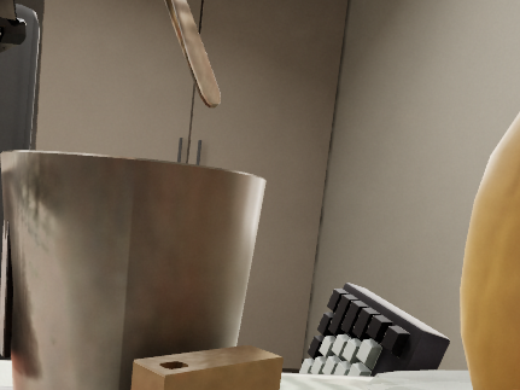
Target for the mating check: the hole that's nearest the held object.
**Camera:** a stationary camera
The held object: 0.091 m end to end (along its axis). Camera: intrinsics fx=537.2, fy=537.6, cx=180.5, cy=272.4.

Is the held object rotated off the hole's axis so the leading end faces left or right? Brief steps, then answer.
Leading end at (214, 106)
20 mm back along its center line: (186, 32)
If it were straight, that would be at (222, 19)
The difference has a component of 34.8 px left
At about 4.14 px/mm, that's 34.8 / 4.14 = 8.4 mm
Its back end leans asin(8.4 / 20) = 25° that way, so its leading end points right
So: Right

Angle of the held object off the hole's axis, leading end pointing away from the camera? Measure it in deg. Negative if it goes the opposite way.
-14

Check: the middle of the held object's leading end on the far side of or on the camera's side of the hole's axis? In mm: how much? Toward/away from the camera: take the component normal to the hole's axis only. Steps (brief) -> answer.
Leading end at (214, 106), hole at (174, 365)
Gap along the axis ≈ 65.4 mm
Pushed straight in, it lands at (187, 367)
Its miss has a component of 1.1 px towards the camera
Scale that way ≈ 1.16 px/mm
Offset = 1.1 / 1.16 = 0.9 mm
So: 0.9 mm to the camera's side

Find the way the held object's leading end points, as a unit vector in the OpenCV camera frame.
[0.33, 0.94, -0.11]
